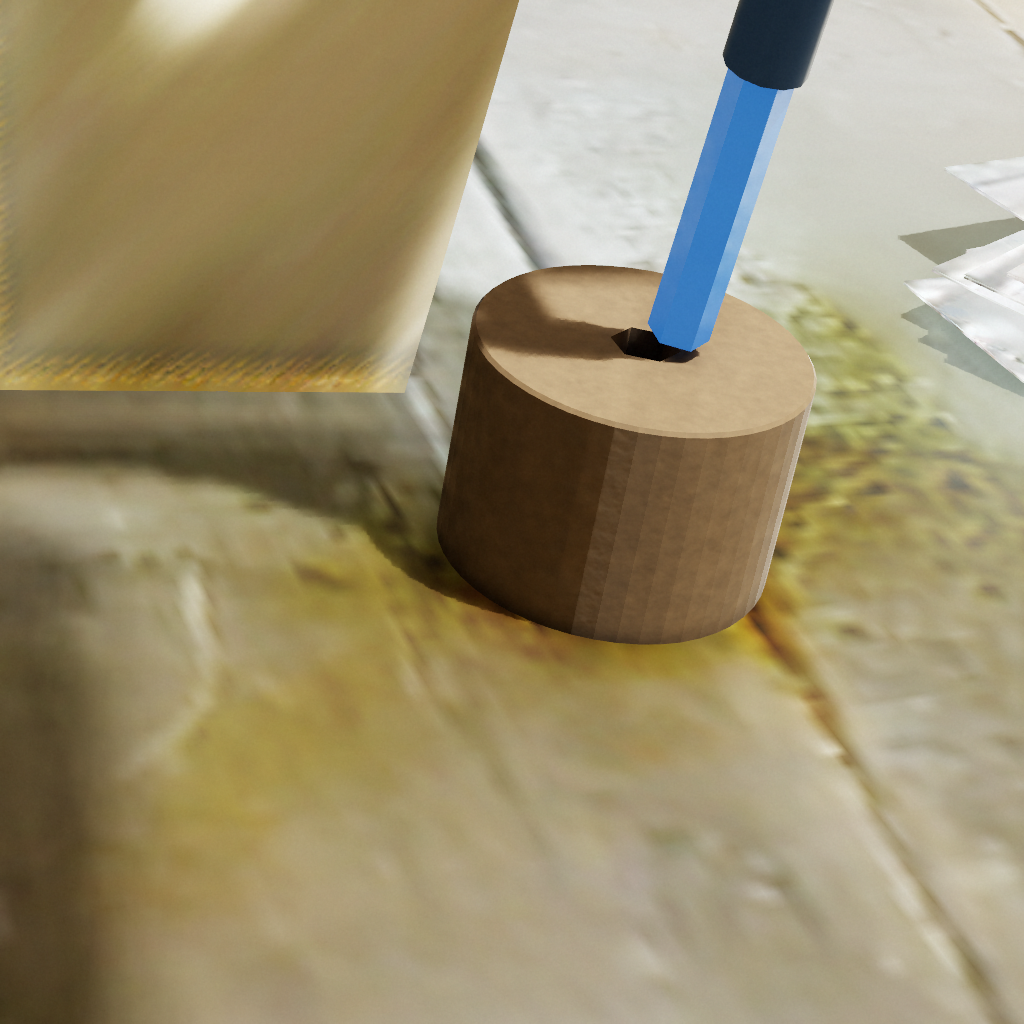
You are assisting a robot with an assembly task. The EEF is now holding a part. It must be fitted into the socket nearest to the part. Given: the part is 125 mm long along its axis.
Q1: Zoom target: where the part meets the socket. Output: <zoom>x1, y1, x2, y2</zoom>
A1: <zoom>530, 120, 890, 480</zoom>
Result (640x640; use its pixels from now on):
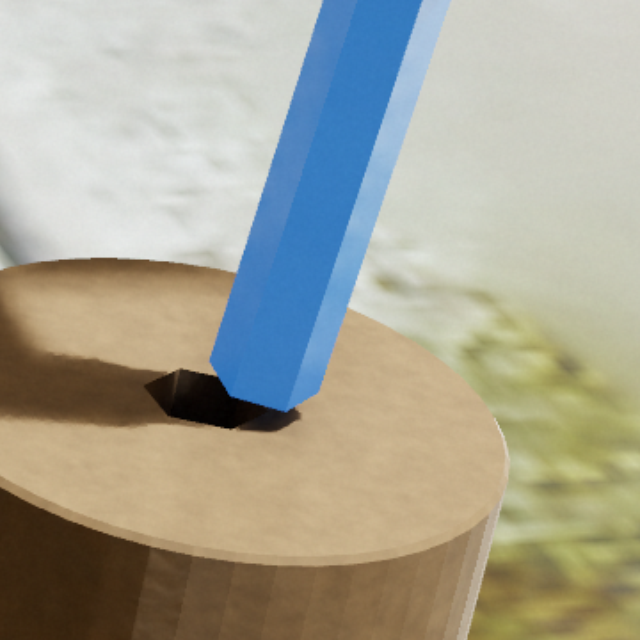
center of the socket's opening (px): (205, 398)
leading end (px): (263, 376)
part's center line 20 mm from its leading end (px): (329, 176)
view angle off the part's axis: 57°
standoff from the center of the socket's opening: 2.8 mm
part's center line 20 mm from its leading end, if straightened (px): (313, 157)
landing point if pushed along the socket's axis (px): (256, 407)
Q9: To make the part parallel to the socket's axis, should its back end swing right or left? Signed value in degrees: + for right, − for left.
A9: -4
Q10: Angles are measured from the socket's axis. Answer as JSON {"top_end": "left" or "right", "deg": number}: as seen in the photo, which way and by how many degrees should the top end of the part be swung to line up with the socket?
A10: {"top_end": "left", "deg": 4}
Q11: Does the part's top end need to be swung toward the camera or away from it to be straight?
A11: The top end needs to be swung away from the camera.
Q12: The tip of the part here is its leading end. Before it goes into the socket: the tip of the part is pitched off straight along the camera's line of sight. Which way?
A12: Away from the lens
